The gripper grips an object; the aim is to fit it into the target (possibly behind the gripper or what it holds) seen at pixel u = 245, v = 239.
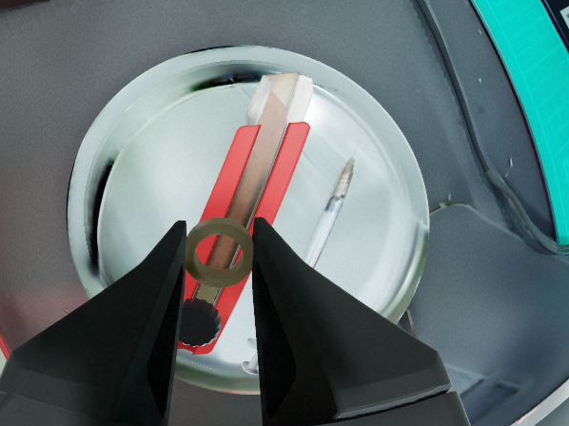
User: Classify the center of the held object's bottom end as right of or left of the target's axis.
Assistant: left
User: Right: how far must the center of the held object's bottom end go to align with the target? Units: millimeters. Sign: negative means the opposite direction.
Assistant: 9
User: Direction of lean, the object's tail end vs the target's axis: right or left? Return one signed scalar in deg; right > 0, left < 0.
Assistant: 4
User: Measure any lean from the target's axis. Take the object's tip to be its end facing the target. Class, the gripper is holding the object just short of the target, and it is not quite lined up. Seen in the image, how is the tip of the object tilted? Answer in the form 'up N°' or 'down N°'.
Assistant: up 8°
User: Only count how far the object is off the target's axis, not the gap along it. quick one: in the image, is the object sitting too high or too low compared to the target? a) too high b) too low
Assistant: a
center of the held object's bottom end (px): (219, 248)
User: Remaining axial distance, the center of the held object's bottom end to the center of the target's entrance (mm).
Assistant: Hard to tell when looking along the axis: probably 9 to 24 mm. A side view would settle it.
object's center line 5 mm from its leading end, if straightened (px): (217, 252)
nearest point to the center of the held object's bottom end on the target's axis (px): (244, 251)
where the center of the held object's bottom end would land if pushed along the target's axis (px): (223, 237)
